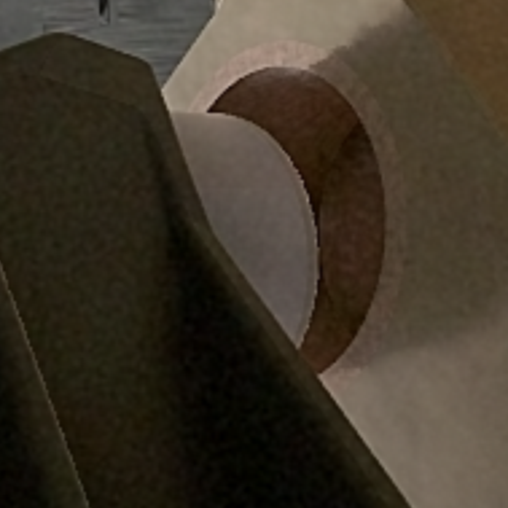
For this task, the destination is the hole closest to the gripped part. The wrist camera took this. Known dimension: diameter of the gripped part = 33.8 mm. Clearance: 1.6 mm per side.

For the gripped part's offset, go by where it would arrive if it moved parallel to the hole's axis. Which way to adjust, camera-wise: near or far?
Near.
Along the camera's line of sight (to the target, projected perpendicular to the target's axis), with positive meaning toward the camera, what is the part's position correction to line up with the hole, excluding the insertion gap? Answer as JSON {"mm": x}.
{"mm": 6.4}
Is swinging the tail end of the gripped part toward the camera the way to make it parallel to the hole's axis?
No
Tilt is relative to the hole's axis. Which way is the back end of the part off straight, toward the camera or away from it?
Toward the camera, by 2°.
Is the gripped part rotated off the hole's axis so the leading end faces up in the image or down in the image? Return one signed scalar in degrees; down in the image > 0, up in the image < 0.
-3
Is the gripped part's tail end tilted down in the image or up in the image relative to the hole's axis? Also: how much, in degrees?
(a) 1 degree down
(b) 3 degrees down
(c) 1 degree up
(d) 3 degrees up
b
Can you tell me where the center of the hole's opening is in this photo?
[268, 223]
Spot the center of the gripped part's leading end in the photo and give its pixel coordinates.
[219, 255]
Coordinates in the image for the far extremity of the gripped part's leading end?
[133, 251]
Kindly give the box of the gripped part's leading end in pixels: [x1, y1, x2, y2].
[133, 114, 321, 401]
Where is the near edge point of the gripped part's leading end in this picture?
[321, 259]
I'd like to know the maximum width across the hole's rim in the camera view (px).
323 px
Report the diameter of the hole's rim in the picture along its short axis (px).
214 px
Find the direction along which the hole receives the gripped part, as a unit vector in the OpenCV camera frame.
[0.75, 0.14, 0.64]
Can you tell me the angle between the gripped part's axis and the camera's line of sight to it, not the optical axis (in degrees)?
48 degrees
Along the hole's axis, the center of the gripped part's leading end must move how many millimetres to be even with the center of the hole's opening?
1.9 mm
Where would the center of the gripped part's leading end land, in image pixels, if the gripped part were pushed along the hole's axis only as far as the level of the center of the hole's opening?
[231, 255]
